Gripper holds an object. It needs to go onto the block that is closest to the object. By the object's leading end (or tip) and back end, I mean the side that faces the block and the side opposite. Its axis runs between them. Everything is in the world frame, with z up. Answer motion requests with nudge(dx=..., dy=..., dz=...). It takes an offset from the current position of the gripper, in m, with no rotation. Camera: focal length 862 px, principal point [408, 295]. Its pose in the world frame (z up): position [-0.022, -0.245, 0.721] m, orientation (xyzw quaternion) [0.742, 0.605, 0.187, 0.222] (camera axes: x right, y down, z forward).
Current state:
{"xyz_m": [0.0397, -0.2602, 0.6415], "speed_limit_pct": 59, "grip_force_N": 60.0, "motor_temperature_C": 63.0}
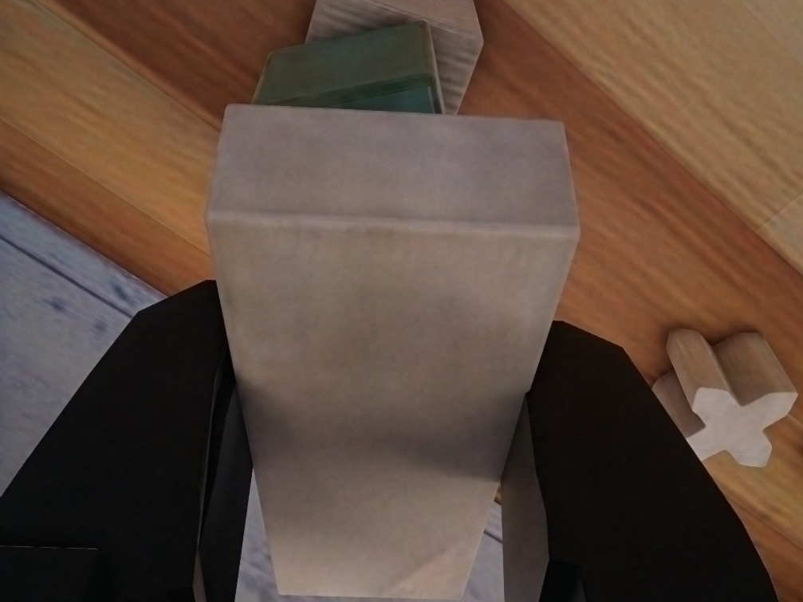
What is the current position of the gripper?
[0.0397, -0.2602, 0.6415]
